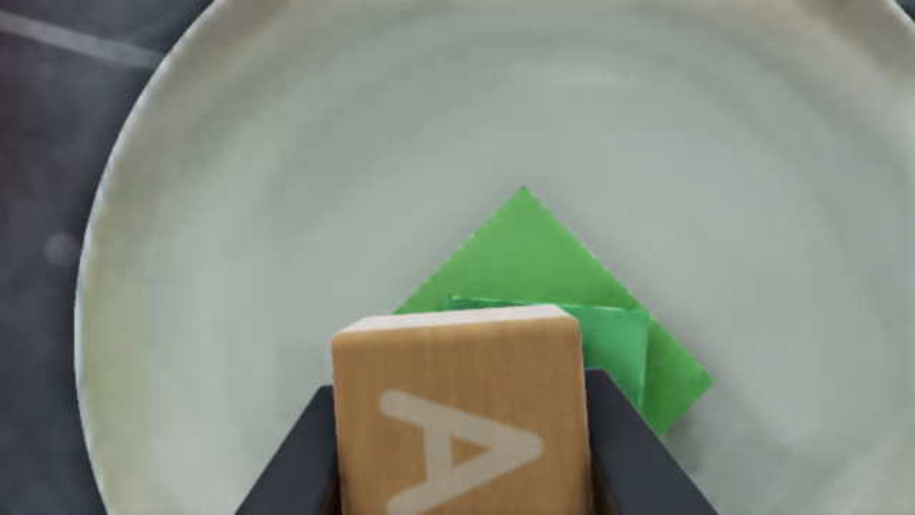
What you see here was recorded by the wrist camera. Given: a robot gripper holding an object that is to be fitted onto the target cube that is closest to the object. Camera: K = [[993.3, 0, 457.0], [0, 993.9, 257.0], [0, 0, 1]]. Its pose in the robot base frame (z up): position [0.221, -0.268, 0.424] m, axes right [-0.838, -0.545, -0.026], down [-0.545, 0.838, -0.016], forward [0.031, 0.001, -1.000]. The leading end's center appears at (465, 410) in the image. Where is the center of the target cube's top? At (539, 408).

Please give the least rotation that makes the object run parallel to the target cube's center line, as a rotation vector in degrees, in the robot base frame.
[1, 1, 0]

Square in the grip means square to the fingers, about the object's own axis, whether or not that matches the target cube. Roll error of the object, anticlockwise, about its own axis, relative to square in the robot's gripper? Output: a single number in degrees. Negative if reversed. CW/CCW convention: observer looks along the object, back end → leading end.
1

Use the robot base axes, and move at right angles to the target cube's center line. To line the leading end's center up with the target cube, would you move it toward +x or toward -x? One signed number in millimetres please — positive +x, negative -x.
-9.3

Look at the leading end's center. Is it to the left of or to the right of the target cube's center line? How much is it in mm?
Left, 10.9 mm

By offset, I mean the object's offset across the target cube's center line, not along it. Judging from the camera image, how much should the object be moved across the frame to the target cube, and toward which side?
10.9 mm toward the right

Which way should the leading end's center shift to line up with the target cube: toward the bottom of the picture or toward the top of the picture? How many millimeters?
Down, 0.3 mm

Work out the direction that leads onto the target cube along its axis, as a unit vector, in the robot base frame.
[0.00, 0.00, -1.00]

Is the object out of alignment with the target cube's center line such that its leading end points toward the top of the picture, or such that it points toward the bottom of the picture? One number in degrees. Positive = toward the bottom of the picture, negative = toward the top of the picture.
-1

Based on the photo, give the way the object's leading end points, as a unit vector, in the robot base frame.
[0.02, -0.01, -1.00]

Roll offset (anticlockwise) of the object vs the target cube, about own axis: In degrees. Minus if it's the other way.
8

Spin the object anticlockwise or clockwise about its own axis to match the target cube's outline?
Clockwise

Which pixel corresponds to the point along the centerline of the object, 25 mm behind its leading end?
(463, 444)

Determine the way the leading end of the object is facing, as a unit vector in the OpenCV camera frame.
[0.02, 0.00, 1.00]

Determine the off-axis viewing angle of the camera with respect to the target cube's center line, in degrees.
8°

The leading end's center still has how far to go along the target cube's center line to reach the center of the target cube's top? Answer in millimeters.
Can't tell exactly when looking along the axis: roughly 0 to 15 mm. A side view would help.

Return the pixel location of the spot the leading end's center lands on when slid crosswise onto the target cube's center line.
(541, 412)

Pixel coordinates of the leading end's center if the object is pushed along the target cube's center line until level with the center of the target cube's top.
(466, 406)
